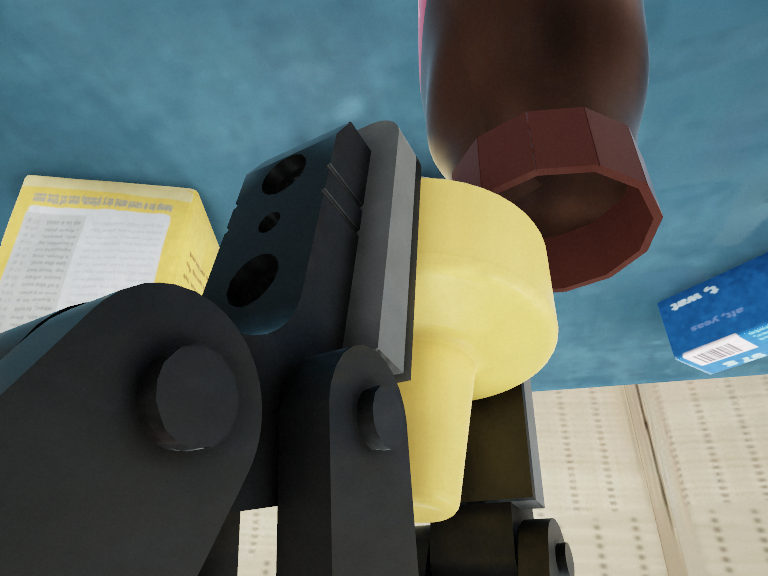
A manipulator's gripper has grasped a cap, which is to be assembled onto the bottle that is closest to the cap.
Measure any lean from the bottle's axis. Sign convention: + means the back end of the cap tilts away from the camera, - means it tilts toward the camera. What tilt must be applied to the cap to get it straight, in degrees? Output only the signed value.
+3

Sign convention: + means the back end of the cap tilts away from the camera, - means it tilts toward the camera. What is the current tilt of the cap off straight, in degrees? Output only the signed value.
-3

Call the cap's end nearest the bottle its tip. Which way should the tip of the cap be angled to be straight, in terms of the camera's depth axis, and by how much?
Toward the camera, 3°

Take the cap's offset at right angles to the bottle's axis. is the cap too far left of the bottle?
yes

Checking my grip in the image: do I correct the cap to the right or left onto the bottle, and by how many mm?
Right, 22.6 mm

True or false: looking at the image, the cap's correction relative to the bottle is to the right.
True
